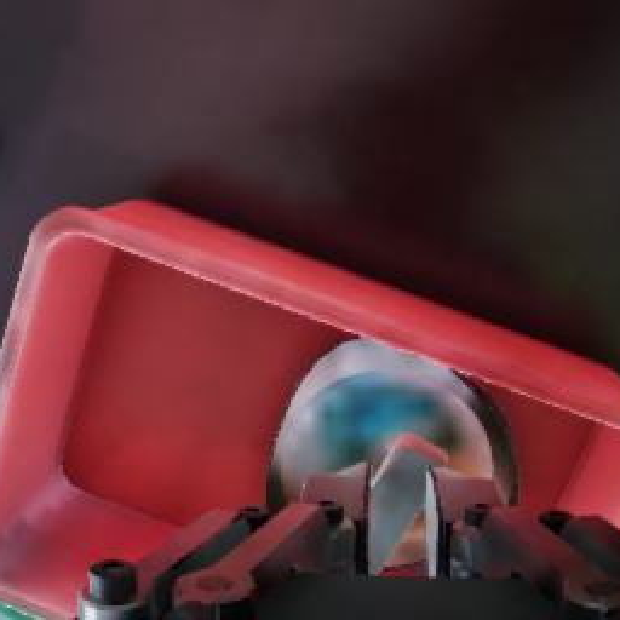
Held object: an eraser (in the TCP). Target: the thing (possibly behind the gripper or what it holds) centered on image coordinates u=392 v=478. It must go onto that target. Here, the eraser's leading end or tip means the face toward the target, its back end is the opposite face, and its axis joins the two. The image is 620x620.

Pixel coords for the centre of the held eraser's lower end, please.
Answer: [390, 497]

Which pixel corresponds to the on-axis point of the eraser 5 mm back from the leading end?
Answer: [389, 507]

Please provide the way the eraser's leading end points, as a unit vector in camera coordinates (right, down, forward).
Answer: [0.07, -0.29, 0.95]

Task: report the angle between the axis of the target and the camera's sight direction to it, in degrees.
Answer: 23

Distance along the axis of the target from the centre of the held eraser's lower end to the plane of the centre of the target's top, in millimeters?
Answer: 13.0 mm

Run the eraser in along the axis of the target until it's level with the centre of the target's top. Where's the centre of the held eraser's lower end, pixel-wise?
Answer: [390, 476]

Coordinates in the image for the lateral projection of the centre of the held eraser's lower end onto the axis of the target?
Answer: [391, 499]

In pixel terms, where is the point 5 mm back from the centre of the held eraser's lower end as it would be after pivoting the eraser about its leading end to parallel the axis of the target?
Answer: [389, 506]

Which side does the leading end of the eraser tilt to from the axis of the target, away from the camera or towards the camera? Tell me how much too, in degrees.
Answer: 3 degrees towards

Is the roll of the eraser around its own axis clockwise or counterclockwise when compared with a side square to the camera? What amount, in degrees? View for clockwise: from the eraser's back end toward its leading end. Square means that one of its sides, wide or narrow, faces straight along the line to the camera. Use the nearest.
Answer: 27 degrees clockwise
